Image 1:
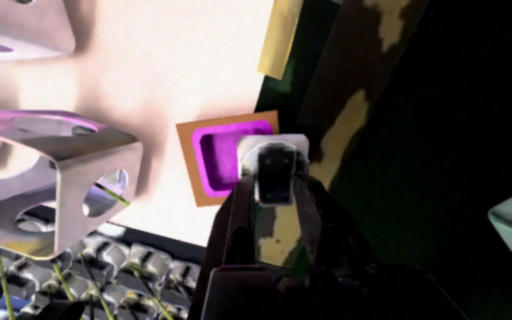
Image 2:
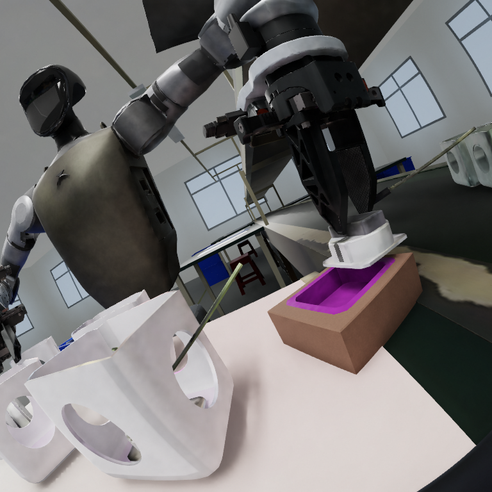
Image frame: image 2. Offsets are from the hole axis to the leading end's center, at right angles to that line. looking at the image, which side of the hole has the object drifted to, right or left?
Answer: right
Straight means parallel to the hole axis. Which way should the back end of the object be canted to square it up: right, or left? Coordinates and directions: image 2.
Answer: It should be canted left.
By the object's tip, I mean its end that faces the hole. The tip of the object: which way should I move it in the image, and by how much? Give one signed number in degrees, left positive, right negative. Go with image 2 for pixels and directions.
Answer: -3.1°
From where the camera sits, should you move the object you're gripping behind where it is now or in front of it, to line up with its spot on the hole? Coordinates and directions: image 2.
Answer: In front
